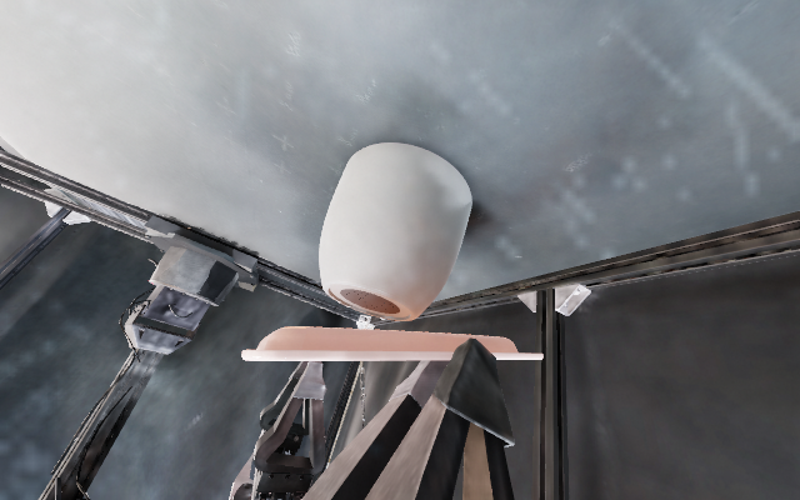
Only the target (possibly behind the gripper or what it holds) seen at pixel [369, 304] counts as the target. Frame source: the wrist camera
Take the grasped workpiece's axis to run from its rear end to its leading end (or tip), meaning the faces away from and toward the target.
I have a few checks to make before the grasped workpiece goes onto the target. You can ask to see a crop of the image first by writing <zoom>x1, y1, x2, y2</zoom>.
<zoom>250, 130, 620, 500</zoom>
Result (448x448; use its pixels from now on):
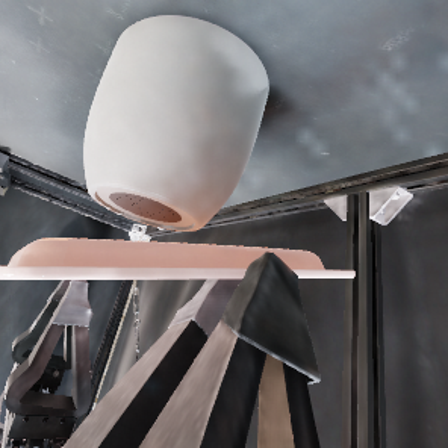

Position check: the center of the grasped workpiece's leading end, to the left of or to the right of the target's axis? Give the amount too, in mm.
Right, 1.1 mm

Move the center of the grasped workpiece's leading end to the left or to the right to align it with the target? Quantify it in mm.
Left, 1.1 mm
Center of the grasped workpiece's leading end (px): [132, 253]
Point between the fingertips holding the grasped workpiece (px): [252, 260]

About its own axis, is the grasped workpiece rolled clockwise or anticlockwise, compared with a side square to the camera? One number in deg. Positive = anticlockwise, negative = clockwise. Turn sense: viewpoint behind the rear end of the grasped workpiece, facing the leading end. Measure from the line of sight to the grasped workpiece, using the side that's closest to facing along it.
-20
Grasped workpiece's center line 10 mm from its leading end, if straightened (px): [126, 269]

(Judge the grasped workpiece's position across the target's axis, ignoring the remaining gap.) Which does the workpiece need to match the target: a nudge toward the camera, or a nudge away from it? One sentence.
It needs a nudge toward the camera.

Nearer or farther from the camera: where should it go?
nearer
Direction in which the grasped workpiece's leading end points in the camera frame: [0.01, -0.93, 0.37]
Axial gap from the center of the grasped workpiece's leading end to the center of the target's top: 24.4 mm
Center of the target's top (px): [144, 211]

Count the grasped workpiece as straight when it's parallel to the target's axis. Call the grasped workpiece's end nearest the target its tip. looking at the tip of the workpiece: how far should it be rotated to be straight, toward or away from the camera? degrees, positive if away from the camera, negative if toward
+4°

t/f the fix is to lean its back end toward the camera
true
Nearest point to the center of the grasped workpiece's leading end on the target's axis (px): [131, 250]
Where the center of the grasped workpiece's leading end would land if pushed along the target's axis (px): [144, 216]
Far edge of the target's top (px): [140, 223]

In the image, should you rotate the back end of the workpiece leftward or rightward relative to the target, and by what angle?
Leftward, 16°

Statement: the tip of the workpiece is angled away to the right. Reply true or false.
false
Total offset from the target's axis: 13.1 mm
